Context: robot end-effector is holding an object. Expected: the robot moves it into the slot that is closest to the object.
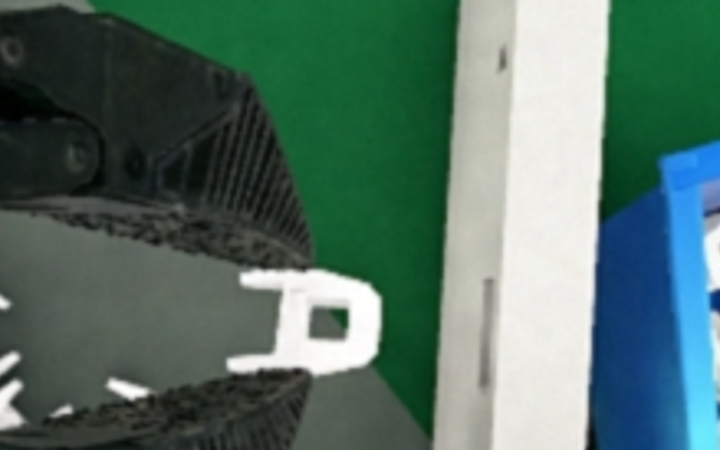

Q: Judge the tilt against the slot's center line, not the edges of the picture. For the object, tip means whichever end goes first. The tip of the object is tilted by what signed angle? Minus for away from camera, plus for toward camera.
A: +13°
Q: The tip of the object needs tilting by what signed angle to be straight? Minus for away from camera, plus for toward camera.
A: -13°
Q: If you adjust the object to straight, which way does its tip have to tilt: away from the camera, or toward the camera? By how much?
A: Away from the camera, 13 degrees
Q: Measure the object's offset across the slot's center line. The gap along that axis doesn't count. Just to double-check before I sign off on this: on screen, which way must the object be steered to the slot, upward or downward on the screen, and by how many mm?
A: Downward, 1.5 mm
